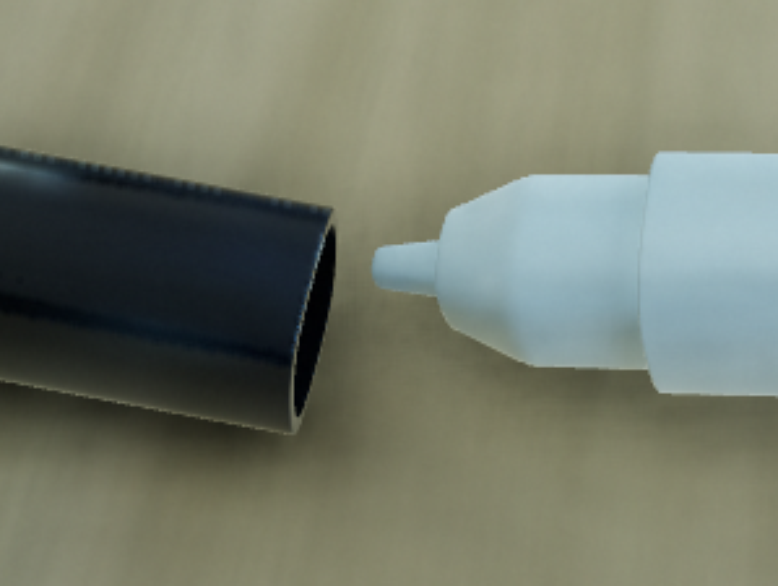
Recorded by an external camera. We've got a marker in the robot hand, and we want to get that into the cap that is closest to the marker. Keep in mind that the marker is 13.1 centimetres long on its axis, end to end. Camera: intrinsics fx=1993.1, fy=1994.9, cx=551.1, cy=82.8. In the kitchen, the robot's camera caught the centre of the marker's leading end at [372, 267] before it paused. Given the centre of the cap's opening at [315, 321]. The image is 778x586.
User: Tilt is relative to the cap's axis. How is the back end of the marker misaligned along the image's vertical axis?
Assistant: Tilted up
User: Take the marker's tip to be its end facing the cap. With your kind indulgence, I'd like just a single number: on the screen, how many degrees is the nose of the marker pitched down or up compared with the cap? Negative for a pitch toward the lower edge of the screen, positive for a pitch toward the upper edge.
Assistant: -9°
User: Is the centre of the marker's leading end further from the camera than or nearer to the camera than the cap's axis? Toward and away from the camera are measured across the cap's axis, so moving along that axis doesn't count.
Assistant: Further
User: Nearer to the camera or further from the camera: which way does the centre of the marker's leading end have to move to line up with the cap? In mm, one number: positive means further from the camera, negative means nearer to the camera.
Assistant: -3
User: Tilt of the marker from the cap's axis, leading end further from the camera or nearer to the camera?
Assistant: Further
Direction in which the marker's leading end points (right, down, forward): [-0.97, 0.00, 0.23]
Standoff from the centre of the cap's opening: 4 mm
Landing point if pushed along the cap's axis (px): [331, 260]
